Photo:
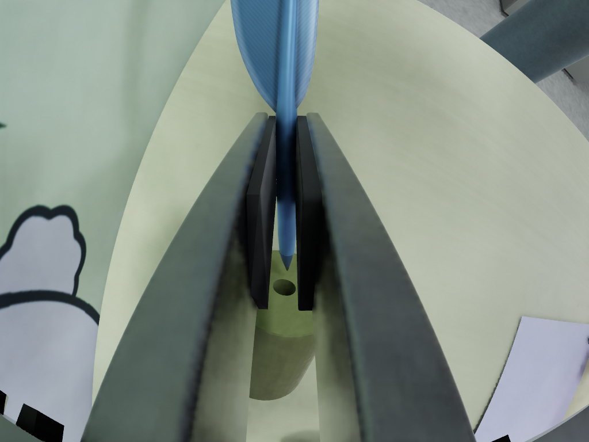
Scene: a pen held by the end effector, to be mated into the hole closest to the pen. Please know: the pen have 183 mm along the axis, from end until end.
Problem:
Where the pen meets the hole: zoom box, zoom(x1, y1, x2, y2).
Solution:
zoom(220, 190, 350, 320)
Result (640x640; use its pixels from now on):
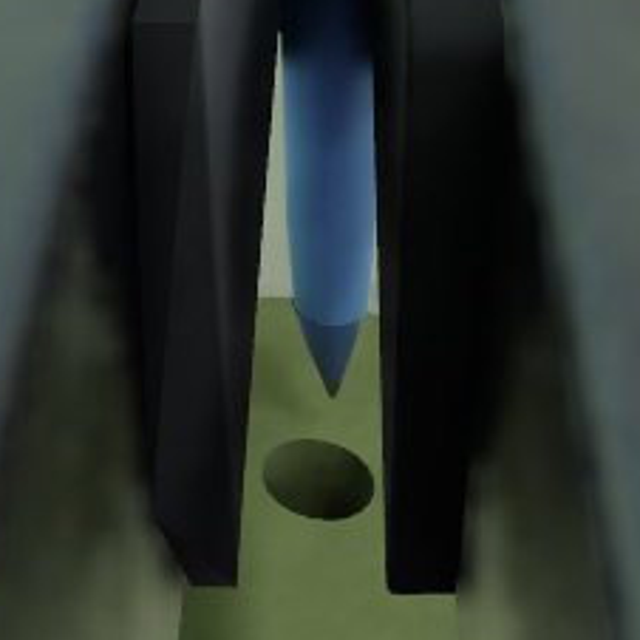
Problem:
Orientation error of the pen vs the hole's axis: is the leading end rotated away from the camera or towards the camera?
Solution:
towards
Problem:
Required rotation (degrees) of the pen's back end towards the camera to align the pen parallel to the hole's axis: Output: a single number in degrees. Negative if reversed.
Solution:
2
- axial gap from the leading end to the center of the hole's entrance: 5 mm
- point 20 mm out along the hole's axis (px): (372, 285)
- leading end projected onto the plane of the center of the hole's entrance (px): (321, 436)
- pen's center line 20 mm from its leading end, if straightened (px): (388, 194)
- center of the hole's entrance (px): (318, 478)
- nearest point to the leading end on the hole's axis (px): (329, 438)
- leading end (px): (332, 396)
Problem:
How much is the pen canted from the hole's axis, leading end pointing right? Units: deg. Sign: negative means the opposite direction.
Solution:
13
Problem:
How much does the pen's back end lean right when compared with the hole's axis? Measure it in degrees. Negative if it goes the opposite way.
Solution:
-13
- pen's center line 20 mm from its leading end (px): (327, 178)
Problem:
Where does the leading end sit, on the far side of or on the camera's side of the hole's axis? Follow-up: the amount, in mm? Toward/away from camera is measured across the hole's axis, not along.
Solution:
5 mm to the far side
